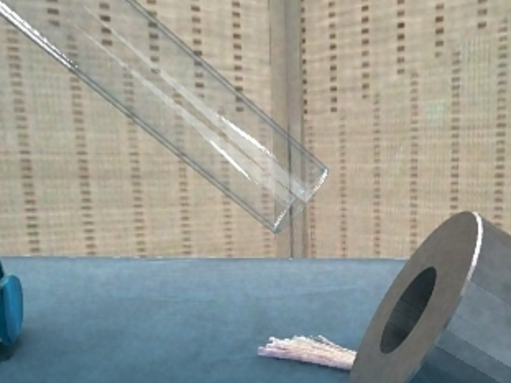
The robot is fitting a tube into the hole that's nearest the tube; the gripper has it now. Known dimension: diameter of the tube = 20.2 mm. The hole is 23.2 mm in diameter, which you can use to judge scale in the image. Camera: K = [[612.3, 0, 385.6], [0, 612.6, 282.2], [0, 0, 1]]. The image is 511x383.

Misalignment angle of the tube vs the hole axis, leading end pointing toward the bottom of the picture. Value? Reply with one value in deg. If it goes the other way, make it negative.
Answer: 8
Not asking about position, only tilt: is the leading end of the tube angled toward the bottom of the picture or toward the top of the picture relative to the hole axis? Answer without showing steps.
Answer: Down
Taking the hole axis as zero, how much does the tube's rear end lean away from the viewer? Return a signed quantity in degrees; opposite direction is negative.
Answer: -6
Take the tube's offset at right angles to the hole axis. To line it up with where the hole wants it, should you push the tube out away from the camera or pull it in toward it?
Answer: Pull in
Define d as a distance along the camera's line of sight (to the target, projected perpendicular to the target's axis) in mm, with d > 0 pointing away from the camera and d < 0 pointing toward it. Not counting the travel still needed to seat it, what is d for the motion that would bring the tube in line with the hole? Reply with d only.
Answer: -10.2
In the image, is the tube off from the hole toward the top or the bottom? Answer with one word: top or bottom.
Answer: top
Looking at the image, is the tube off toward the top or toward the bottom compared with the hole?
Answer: It's off toward the top of the image.
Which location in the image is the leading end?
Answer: x=302, y=201
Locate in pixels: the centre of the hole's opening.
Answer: x=407, y=309
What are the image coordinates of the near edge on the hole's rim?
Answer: x=419, y=319
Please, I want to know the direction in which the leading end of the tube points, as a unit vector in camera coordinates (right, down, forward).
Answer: [0.73, 0.60, 0.32]
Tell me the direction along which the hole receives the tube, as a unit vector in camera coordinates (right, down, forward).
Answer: [0.84, 0.50, 0.23]
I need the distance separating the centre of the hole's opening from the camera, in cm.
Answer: 14.3 cm
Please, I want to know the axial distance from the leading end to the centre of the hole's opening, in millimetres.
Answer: 33.0 mm
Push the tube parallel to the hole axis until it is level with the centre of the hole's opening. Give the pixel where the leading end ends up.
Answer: x=417, y=271
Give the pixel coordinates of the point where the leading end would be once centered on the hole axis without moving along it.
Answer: x=283, y=236
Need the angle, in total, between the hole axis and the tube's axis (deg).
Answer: 10°
